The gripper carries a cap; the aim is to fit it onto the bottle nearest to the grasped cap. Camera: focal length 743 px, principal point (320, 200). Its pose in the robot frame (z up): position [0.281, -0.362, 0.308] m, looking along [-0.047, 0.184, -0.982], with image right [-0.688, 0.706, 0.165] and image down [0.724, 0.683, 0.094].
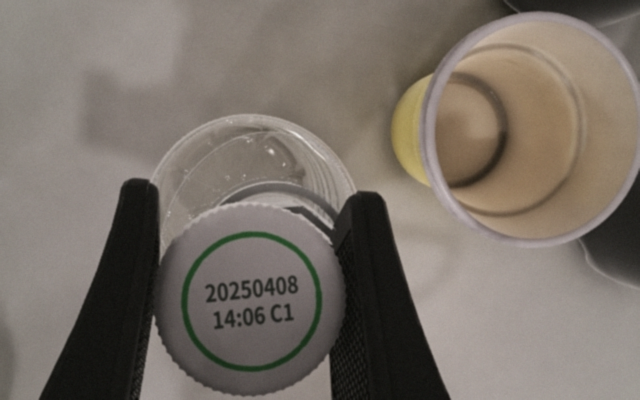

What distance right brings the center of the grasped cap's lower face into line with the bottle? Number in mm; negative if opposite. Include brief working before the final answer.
Leading end at (246, 290), bottle at (282, 273)
Gap along the axis ≈ 3.0 mm
Pushed straight on, it lands at (245, 286)
Its miss has a component of 37.3 px left
Scale that way ≈ 5.54 px/mm
Offset = 37.3 / 5.54 = 6.7 mm
Answer: 6.7
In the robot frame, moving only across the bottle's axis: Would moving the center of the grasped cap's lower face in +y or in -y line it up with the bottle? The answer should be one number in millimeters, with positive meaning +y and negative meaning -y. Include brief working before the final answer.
Move right ≈ 6.7 mm, along [-0.70, 0.72, 0.00]
Move down in the image ≈ -2.1 mm, along [0.72, 0.70, 0.00]
y: 6.7 × 0.72 + -2.1 × 0.7 = 3.4 mm
Answer: 3.4
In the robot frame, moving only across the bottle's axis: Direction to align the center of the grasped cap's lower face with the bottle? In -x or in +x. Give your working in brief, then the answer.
Move right ≈ 6.7 mm, along [-0.70, 0.72, 0.00]
Move down in the image ≈ -2.1 mm, along [0.72, 0.70, 0.00]
x: 6.7 × -0.7 + -2.1 × 0.72 = -6.2 mm
Answer: -x
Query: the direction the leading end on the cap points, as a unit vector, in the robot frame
[0.06, 0.06, -1.00]
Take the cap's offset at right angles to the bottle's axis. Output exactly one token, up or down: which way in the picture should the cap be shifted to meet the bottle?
up
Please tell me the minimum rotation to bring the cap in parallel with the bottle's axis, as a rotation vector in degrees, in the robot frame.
[-3, 4, 0]
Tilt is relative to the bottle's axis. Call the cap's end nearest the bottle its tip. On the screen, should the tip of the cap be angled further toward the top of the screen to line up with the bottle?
Yes
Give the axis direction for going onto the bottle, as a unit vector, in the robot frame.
[0.00, 0.00, -1.00]
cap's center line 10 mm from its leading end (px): (250, 298)
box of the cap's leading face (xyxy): [155, 201, 333, 378]
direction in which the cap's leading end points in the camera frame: [-0.17, -0.01, 0.99]
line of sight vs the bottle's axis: 13°
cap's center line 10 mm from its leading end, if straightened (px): (250, 303)
